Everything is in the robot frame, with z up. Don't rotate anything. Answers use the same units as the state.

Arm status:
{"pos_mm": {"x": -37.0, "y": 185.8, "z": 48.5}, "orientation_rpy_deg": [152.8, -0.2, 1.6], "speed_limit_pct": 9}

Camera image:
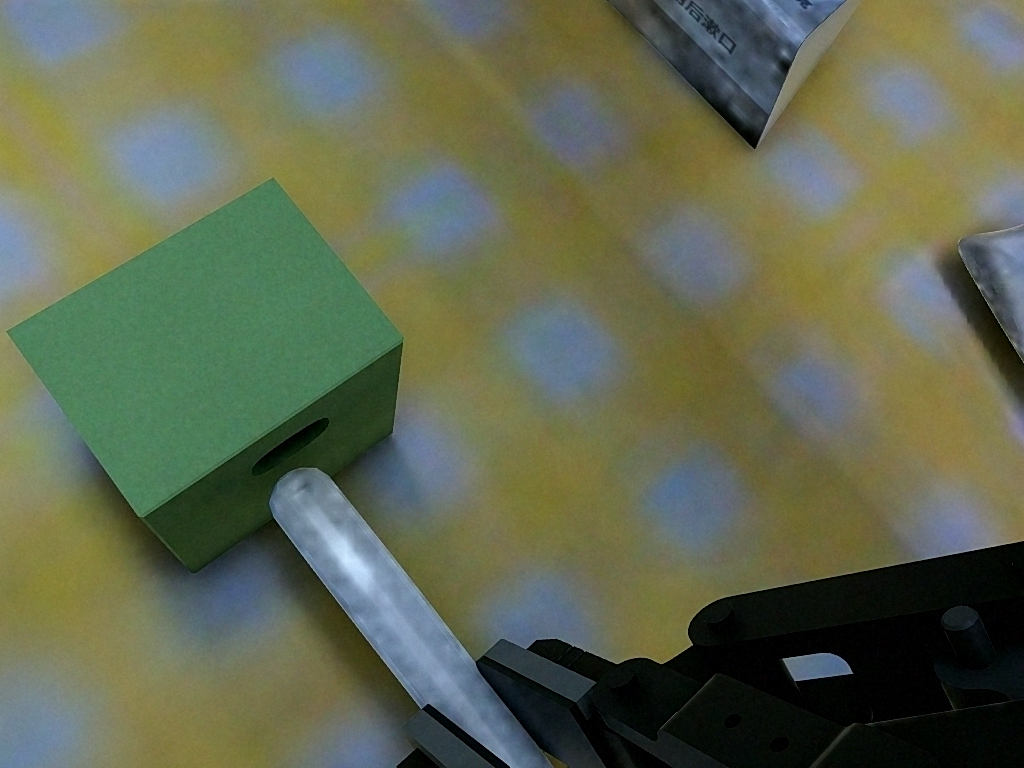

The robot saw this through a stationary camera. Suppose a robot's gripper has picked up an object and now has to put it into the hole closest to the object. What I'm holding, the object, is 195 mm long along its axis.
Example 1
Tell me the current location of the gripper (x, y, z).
{"x": -37.0, "y": 185.8, "z": 48.5}
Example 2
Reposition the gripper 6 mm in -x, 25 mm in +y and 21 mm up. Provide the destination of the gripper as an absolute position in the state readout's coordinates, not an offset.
{"x": -43.0, "y": 210.8, "z": 69.5}
